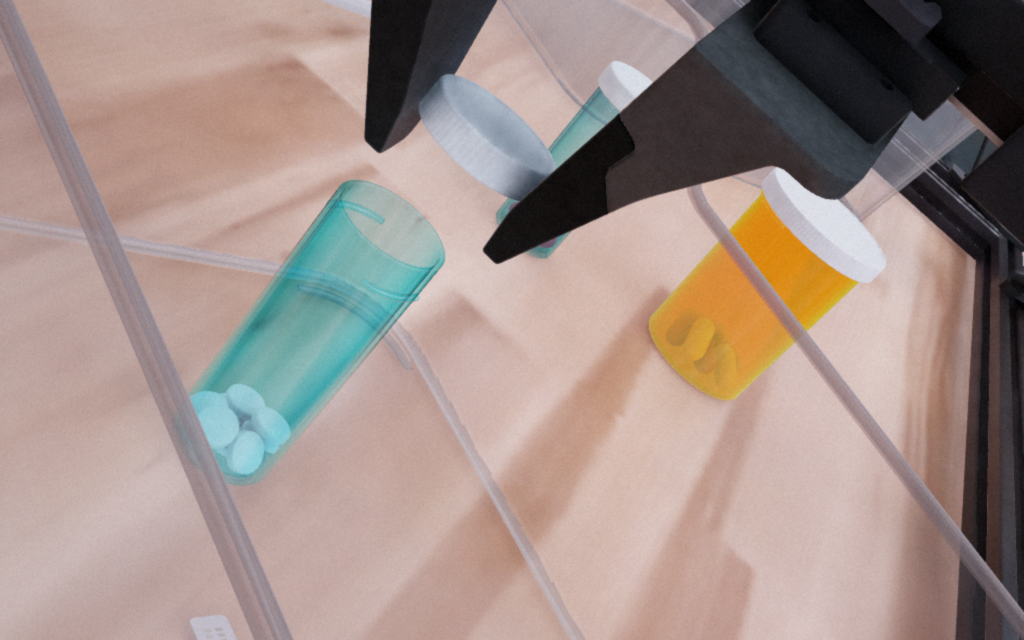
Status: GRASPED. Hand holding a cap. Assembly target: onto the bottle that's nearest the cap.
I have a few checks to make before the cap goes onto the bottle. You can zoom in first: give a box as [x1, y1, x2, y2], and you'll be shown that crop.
[230, 0, 590, 360]
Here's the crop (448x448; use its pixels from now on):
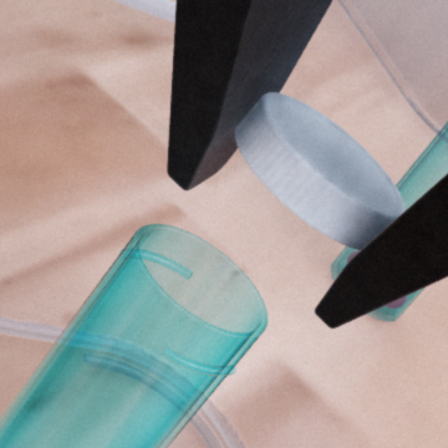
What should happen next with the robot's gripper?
Tilt the cap's top 4° toward the camera, pivoting on its bottom. Shift the cap 0.0036 m left and 0.0110 m toward the camera. Then guide it straight on.
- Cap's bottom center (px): [306, 187]
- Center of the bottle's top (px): [202, 279]
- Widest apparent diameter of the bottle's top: 162 px
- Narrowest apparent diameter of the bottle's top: 71 px
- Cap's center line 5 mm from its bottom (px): [328, 161]
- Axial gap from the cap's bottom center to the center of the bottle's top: 0.0164 m
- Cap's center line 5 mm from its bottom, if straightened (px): [327, 161]
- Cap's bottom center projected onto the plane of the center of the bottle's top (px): [242, 268]
